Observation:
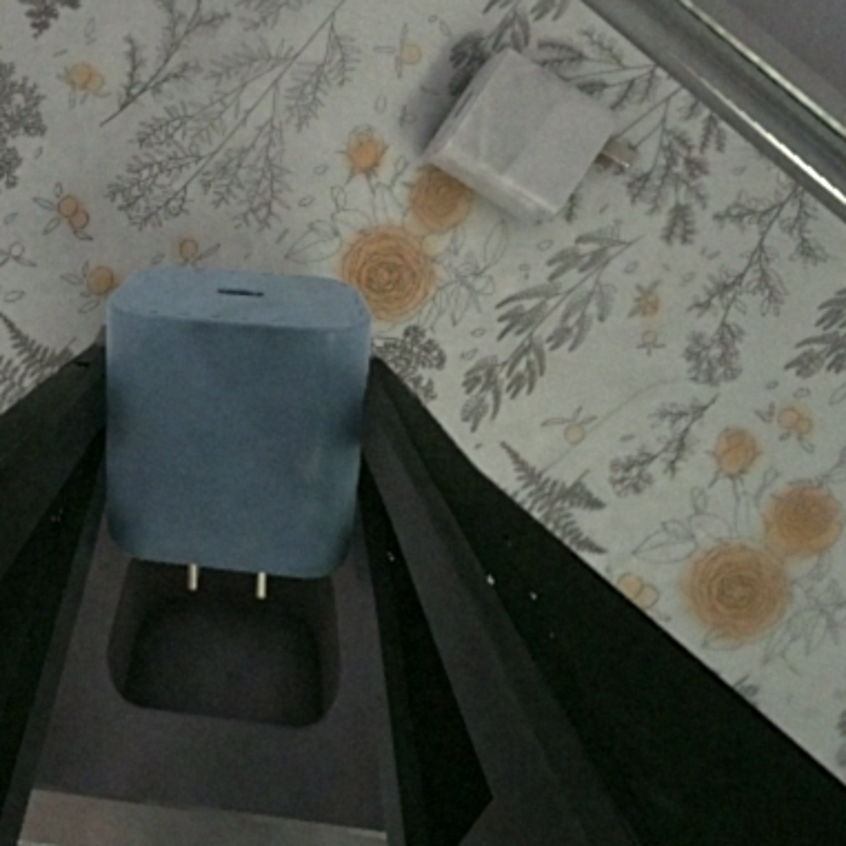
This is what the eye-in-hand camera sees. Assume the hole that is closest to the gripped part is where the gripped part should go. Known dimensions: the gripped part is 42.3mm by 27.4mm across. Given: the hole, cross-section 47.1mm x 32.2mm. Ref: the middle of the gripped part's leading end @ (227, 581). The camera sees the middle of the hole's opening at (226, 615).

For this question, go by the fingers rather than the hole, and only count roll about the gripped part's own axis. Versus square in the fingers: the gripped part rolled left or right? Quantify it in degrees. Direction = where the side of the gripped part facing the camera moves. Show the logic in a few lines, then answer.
Across its leading end, its midline runs from (190, 577) to (264, 586)
Square in the fingers, that would run from (190, 578) to (264, 585)
So it's rolled about 1° left
=> 1 degree left

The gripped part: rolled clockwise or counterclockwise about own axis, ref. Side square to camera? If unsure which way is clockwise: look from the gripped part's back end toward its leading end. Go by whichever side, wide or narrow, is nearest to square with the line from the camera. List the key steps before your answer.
Across its leading end, its midline runs from (190, 577) to (264, 586)
Square to the camera, that would run from (190, 579) to (264, 583)
So it's rolled about 4° clockwise
=> clockwise

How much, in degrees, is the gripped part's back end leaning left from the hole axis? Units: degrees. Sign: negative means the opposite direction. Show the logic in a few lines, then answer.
Leading end at (227, 581)
50 mm back along its center line: (238, 333)
If it were straight, that would be at (233, 392)
The difference has a component of 3.3 px right
At about 6.32 px/mm, that's 3.3 / 6.32 = 0.5 mm
Its back end leans asin(0.5 / 50) = 1° that way, so its leading end points left
=> -1

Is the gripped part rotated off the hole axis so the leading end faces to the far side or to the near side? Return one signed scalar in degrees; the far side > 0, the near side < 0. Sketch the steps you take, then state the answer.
Leading end at (227, 581)
50 mm back along its center line: (238, 333)
If it were straight, that would be at (233, 392)
The difference has a component of 71.0 px to the far side
At about 4.57 px/mm, that's 71.0 / 4.57 = 15.5 mm
Its back end leans asin(15.5 / 50) = 18° that way, so its leading end points to the near side
=> -18

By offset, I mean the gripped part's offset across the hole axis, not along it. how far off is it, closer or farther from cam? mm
closer, 2.8 mm

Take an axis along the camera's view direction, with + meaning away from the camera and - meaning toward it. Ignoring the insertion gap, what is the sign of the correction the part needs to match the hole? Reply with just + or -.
+

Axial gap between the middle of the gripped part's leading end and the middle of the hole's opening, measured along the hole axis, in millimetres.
19.0 mm

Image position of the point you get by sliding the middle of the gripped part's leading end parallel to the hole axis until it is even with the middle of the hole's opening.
(225, 631)

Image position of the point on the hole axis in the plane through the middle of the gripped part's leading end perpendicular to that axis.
(227, 565)
